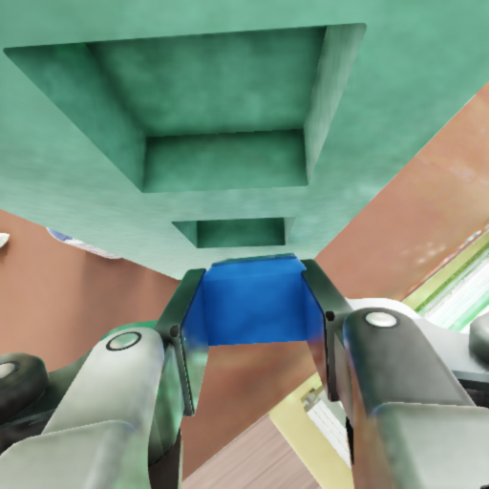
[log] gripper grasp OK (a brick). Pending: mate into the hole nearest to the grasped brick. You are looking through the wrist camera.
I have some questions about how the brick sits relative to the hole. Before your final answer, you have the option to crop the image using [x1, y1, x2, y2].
[130, 120, 420, 410]
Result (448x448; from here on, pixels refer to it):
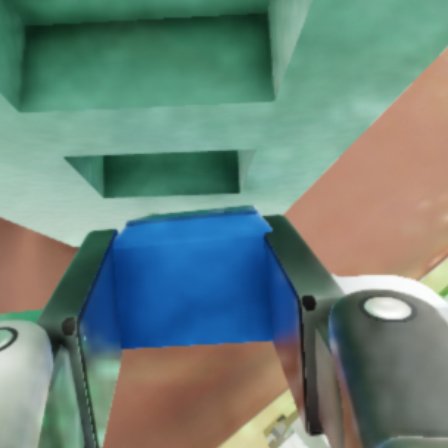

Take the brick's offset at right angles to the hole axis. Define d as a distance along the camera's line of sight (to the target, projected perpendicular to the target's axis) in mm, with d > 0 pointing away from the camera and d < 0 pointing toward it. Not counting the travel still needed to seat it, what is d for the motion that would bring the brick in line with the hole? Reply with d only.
2.1

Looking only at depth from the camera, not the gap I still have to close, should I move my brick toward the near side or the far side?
Toward the far side.

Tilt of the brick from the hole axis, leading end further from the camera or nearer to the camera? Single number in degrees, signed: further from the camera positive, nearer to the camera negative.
-13

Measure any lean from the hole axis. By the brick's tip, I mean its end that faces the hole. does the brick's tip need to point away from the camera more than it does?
yes

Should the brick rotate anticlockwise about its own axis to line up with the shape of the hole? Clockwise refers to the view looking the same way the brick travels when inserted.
no

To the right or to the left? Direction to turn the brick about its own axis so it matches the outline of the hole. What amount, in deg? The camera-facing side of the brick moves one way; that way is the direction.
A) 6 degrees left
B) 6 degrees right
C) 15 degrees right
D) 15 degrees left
B

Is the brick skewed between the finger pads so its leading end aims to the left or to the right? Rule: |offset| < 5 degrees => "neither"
neither

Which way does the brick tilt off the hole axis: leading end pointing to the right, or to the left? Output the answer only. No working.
left

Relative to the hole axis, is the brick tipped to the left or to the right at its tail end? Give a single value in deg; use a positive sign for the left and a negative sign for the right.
-4

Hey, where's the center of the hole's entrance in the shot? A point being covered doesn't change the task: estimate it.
[166, 178]

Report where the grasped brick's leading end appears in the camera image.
[195, 212]

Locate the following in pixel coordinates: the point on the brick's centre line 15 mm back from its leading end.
[202, 280]

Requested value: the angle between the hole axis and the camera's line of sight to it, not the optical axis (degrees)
75 degrees

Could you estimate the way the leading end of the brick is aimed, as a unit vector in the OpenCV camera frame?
[-0.10, -0.99, 0.01]

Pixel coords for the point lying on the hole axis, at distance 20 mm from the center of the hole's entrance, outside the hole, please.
[167, 266]

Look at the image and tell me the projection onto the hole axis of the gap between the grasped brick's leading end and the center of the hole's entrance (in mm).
8.5 mm

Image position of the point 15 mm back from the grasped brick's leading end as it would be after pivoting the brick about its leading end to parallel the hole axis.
[198, 281]

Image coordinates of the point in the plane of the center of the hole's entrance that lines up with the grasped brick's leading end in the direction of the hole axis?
[194, 175]

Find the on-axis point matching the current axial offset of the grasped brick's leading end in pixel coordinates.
[166, 214]
